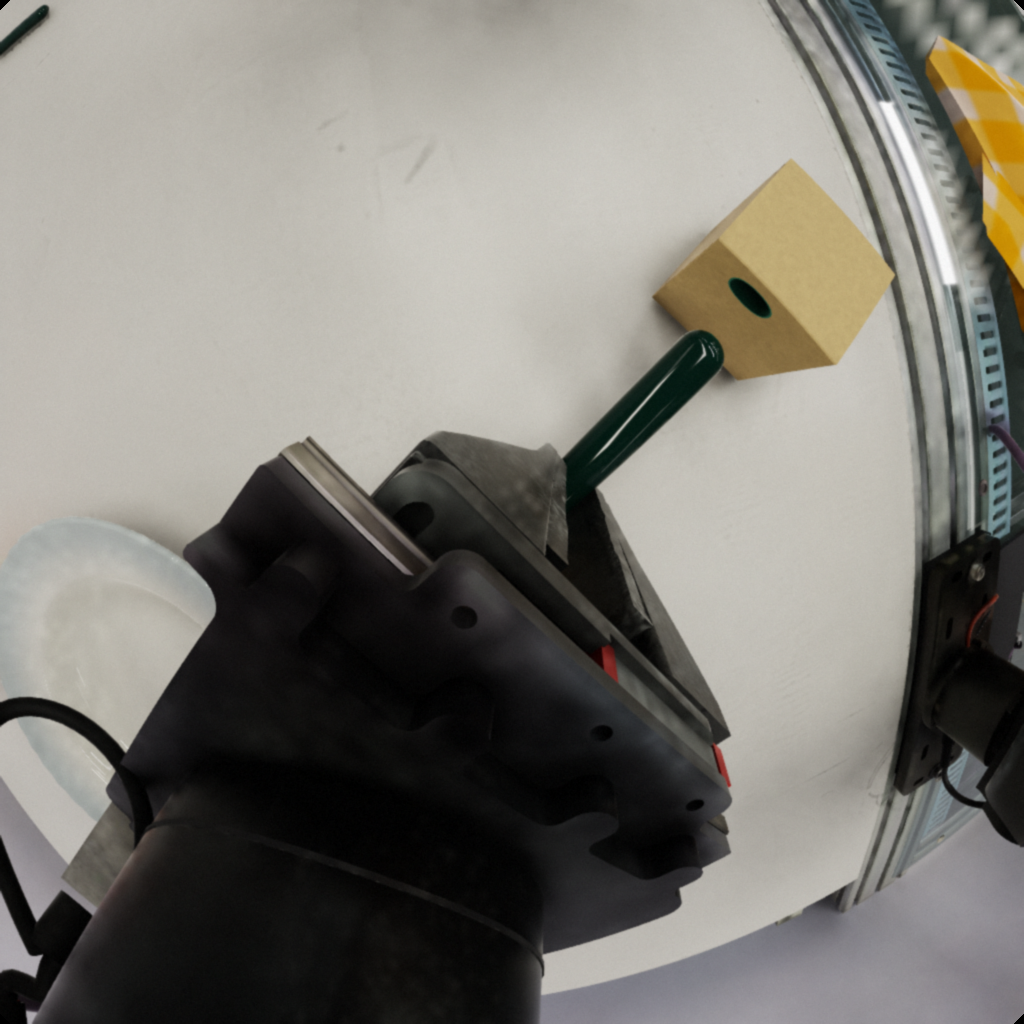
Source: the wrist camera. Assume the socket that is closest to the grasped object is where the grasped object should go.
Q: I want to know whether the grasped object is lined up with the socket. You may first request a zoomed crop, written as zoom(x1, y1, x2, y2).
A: zoom(560, 200, 830, 470)
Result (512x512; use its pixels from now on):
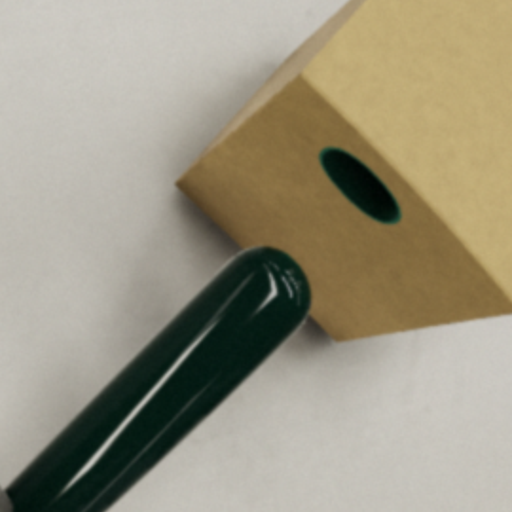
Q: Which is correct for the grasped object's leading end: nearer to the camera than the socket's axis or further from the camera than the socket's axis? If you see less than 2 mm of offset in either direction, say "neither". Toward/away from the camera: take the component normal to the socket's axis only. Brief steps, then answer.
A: Leading end at (294, 265), socket at (360, 186)
Gap along the axis ≈ 20.0 mm
Pushed straight in, it lands at (365, 178)
Its miss has a component of 9.1 px nearer to the camera
Scale that way ≈ 3.0 px/mm
Offset = 9.1 / 3.0 = 3.0 mm
=> Nearer
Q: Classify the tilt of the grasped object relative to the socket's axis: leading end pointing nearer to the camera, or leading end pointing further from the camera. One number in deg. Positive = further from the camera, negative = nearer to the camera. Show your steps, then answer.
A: If it were straight, the grasped object would be seen about 67° from end-on
It's seen about 68° from end-on
Its rear end leans 68 - 67 = 1° further from the camera, so its leading end points nearer to the camera
=> -1
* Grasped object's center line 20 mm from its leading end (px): (204, 353)
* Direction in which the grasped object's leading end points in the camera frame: [0.71, -0.69, -0.15]
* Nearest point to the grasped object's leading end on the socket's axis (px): (289, 271)
